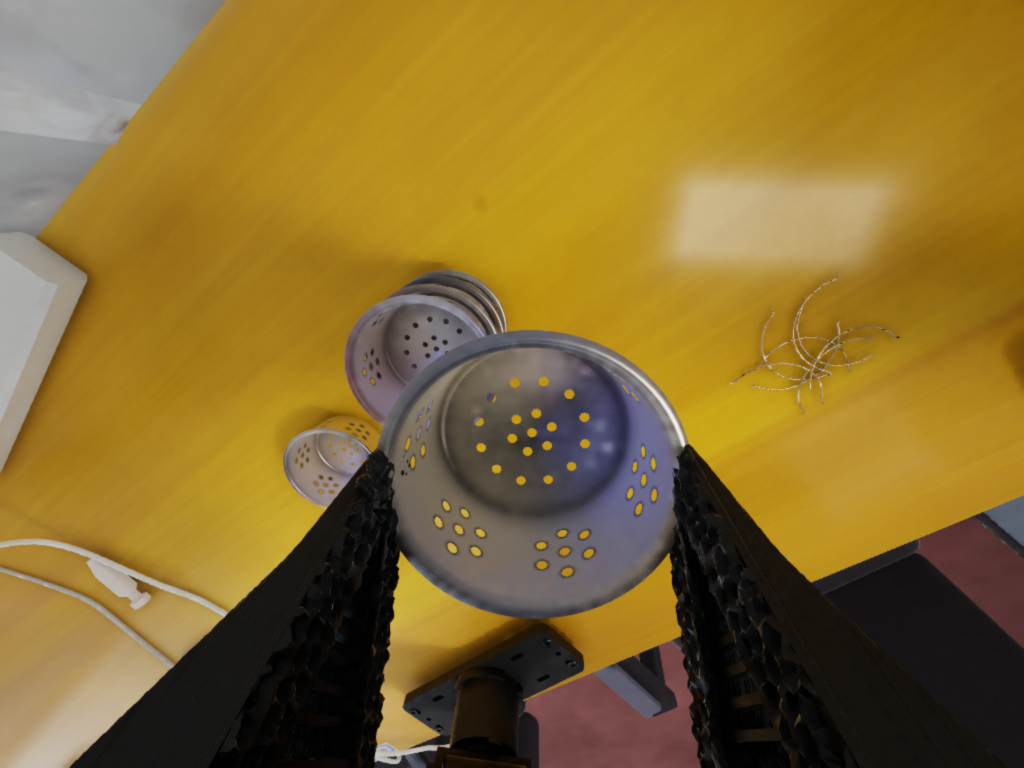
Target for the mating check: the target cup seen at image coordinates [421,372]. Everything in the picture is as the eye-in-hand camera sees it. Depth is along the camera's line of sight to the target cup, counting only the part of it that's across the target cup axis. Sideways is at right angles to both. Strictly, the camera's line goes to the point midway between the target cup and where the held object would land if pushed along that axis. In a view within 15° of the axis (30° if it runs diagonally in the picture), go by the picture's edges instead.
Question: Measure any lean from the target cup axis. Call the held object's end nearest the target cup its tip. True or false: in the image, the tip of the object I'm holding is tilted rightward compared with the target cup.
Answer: True
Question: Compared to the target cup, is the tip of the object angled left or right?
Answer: Right.
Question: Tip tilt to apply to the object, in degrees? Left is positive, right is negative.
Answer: +3°
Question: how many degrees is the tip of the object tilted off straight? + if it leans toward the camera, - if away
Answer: -8°
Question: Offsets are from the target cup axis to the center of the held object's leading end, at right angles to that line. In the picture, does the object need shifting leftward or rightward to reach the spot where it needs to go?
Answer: It needs shifting leftward.
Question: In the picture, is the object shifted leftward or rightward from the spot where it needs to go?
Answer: It's shifted rightward.
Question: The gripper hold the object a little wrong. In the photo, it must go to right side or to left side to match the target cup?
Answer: Left side
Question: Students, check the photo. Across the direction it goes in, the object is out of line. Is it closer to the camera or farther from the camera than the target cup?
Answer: Closer
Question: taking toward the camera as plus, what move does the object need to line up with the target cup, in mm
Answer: -27.1 mm
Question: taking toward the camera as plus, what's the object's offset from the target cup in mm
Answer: +27.1 mm
